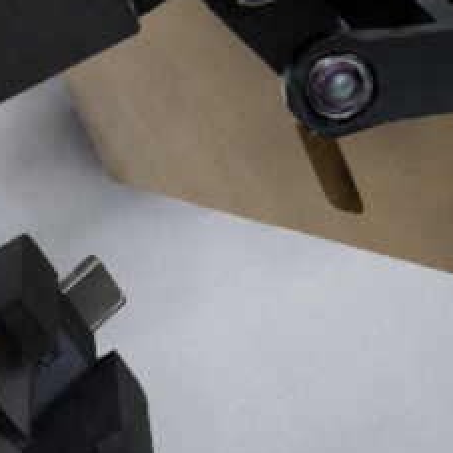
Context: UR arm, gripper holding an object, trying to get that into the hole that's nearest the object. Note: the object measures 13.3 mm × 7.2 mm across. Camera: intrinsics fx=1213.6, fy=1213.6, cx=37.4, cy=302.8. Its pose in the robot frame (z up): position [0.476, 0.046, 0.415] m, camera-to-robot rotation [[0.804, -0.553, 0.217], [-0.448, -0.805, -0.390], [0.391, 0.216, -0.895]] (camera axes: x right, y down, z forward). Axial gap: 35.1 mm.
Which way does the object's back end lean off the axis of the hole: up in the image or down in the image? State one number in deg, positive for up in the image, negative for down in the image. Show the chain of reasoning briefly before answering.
Leading end at (109, 278)
10 mm back along its center line: (52, 330)
If it were straight, that would be at (45, 321)
The difference has a component of 10.7 px down in the image
At about 8.0 px/mm, that's 10.7 / 8.0 = 1.3 mm
Its back end leans asin(1.3 / 10) = 7° that way, so its leading end points up in the image
=> -7
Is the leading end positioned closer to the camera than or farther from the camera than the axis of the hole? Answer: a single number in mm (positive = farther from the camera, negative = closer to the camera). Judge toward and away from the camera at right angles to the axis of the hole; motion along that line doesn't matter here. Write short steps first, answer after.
Leading end at (109, 278), hole at (330, 166)
Gap along the axis ≈ 35.1 mm
Pushed straight in, it lands at (317, 133)
Its miss has a component of 8.7 px closer to the camera
Scale that way ≈ 3.55 px/mm
Offset = 8.7 / 3.55 = 2.5 mm
=> -2.5
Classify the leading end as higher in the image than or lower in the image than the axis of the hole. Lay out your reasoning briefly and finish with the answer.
Leading end at (109, 278), hole at (330, 166)
Gap along the axis ≈ 35.1 mm
Pushed straight in, it lands at (317, 133)
Its miss has a component of 34.6 px up in the image
Scale that way ≈ 7.46 px/mm
Offset = 34.6 / 7.46 = 4.6 mm
=> Higher
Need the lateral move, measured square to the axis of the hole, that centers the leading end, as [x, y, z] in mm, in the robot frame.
[0.0, -5.2, -0.2]
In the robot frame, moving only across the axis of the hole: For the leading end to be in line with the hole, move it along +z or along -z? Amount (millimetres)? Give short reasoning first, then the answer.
Move down in the image ≈ 4.6 mm, along [0.00, -0.90, 0.43]
Move farther from the camera ≈ 2.5 mm, along [0.00, -0.43, -0.90]
z: 4.6 × 0.43 + 2.5 × -0.9 = -0.3 mm
=> -z, 0.3 mm
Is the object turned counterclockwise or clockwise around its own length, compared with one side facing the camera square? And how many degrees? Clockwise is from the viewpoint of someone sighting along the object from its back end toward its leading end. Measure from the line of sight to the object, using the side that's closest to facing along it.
Clockwise, 28 deg
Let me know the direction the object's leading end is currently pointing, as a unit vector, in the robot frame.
[0.99, 0.13, -0.05]
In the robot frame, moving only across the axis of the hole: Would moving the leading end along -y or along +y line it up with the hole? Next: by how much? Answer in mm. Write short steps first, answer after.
Move down in the image ≈ 4.6 mm, along [0.00, -0.90, 0.43]
Move farther from the camera ≈ 2.5 mm, along [0.00, -0.43, -0.90]
y: 4.6 × -0.9 + 2.5 × -0.43 = -5.2 mm
=> -y, 5.2 mm
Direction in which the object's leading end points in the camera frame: [0.72, -0.66, 0.21]
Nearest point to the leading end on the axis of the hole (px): (125, 310)
